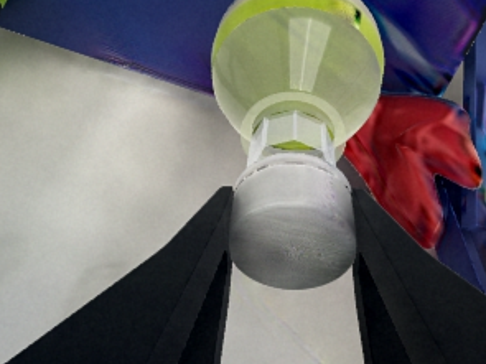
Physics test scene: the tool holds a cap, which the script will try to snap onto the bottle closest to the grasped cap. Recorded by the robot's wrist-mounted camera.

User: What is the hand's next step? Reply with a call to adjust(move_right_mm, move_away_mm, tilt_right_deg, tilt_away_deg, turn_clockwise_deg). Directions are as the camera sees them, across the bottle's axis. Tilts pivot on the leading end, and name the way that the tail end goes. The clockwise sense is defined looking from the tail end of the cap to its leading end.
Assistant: adjust(-0.3, -1.8, -1, 0, 0)
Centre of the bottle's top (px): (291, 171)
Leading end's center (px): (292, 198)
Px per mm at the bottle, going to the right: 3.6
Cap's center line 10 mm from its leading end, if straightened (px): (291, 230)
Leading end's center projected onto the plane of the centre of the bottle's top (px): (292, 176)
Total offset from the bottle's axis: 2 mm
